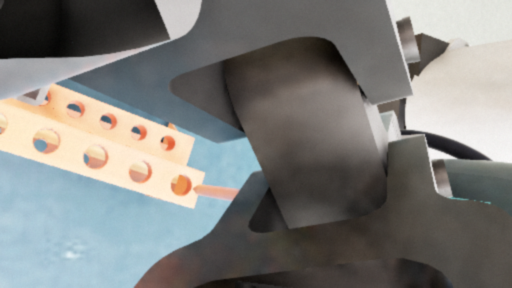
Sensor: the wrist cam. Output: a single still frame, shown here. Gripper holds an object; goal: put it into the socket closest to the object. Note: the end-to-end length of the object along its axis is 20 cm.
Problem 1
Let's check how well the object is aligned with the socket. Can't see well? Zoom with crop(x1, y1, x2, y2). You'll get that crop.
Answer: crop(120, 130, 220, 230)
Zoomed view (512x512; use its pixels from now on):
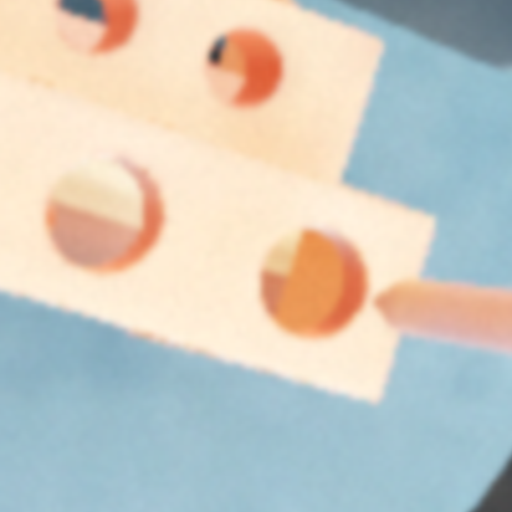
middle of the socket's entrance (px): [314, 282]
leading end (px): [382, 302]
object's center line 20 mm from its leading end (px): [444, 311]
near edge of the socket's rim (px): [262, 273]
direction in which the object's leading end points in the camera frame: [-0.43, 0.04, 0.90]
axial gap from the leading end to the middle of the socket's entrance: 16.5 mm
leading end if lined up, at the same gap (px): [367, 290]
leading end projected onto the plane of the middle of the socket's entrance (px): [329, 293]
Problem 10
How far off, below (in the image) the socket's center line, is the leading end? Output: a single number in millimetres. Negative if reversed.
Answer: 1.0
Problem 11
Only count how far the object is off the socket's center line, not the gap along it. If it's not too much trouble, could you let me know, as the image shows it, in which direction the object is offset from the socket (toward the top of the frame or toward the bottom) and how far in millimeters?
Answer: Toward the bottom of the frame, 1.0 mm
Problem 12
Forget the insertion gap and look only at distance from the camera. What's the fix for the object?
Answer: Move it toward the camera.
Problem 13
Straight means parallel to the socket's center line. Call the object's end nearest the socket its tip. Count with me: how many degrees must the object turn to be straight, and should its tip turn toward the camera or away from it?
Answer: 4 degrees, toward the camera.
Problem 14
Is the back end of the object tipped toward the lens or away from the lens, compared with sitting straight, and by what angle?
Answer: Toward the lens, 4°
